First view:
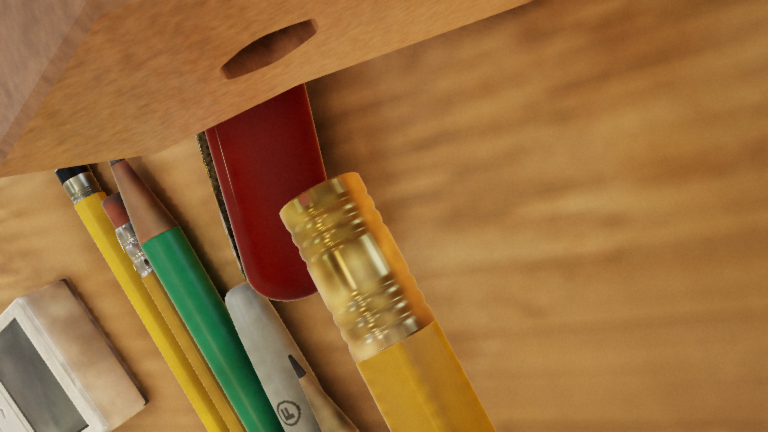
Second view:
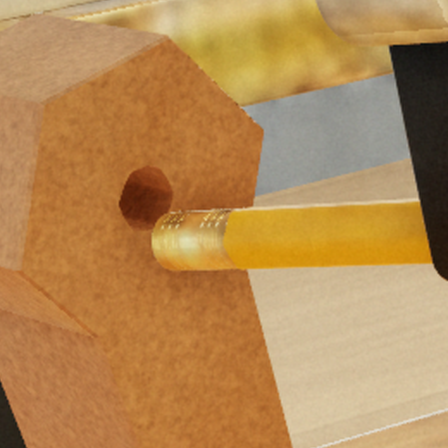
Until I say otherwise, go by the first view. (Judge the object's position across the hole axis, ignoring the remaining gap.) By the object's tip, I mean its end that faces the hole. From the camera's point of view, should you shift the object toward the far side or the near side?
The near side
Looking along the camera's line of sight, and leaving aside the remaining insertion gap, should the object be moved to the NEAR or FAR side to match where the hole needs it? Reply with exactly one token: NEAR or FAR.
NEAR
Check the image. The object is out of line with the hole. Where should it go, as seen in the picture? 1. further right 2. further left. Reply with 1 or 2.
1
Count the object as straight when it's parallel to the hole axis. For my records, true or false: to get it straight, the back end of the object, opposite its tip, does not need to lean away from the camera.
False
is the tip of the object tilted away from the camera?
yes
